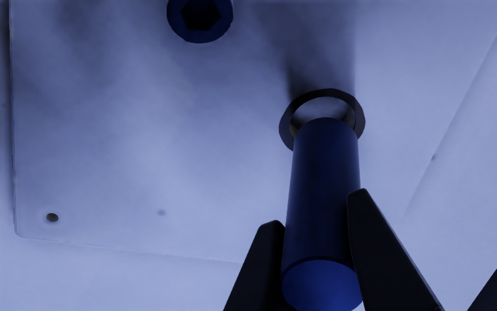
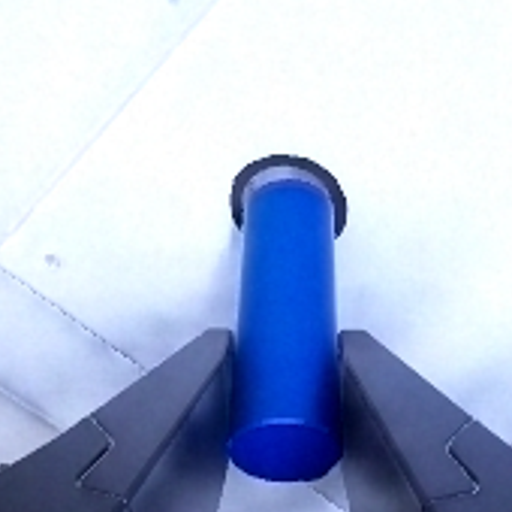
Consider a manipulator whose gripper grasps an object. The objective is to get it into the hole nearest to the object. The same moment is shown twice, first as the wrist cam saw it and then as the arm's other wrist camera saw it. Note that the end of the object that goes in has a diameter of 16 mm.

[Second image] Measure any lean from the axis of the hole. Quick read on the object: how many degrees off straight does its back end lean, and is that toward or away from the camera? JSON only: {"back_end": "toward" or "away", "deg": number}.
{"back_end": "away", "deg": 7}

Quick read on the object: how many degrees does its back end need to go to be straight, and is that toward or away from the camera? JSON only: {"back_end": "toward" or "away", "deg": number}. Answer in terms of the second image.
{"back_end": "toward", "deg": 7}

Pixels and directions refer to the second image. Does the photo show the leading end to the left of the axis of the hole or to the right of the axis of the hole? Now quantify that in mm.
0.5 mm right

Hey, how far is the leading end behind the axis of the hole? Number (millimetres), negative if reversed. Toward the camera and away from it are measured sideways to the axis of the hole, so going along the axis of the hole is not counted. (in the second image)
-2.2
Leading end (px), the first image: [325, 143]
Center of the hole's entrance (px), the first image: [322, 124]
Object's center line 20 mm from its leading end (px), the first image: [324, 192]
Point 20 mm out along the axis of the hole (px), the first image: [335, 175]
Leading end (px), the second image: [288, 212]
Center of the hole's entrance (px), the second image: [286, 207]
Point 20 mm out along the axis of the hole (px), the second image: [271, 272]
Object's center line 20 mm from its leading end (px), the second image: [288, 296]
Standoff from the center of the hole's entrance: 5.0 mm
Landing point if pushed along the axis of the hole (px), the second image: [292, 197]
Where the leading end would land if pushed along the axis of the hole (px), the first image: [322, 132]
